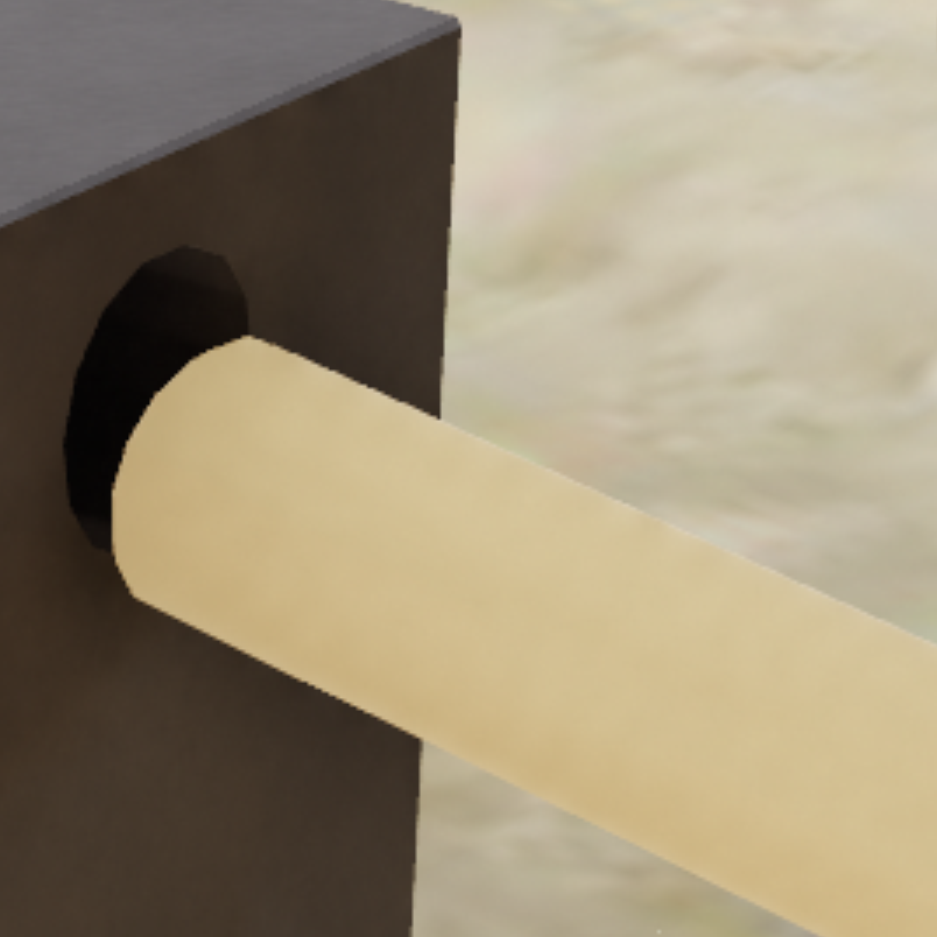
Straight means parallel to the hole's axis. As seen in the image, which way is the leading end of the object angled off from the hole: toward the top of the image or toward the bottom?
top

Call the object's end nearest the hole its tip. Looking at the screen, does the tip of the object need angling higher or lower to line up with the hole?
Lower

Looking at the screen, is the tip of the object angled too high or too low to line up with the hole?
Too high

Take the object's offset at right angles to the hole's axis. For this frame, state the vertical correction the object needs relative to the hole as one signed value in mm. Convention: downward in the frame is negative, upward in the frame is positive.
+2.5 mm

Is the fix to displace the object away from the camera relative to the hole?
No
